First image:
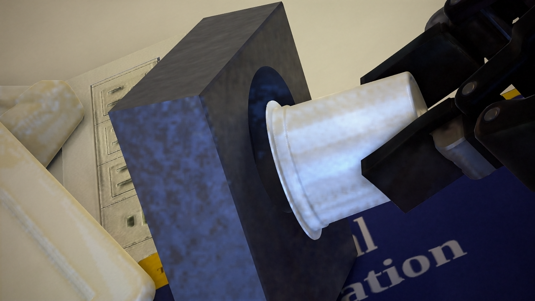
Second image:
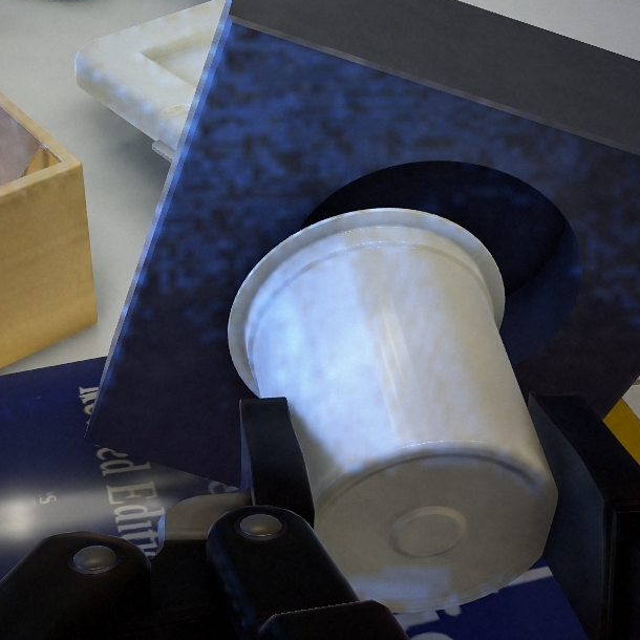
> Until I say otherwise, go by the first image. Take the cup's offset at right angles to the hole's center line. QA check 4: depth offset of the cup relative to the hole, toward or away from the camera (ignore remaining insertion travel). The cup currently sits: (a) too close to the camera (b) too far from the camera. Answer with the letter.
a
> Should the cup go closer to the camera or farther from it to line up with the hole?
Farther
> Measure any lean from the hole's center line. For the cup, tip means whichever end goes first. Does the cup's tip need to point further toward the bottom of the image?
No
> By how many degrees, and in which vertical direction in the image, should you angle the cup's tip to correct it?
9° up
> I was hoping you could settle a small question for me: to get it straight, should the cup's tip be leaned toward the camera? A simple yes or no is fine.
No
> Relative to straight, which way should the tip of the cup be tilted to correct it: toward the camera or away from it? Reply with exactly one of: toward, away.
away
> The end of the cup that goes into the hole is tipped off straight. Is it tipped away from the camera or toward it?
toward
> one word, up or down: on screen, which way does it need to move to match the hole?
up
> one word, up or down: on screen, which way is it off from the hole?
down
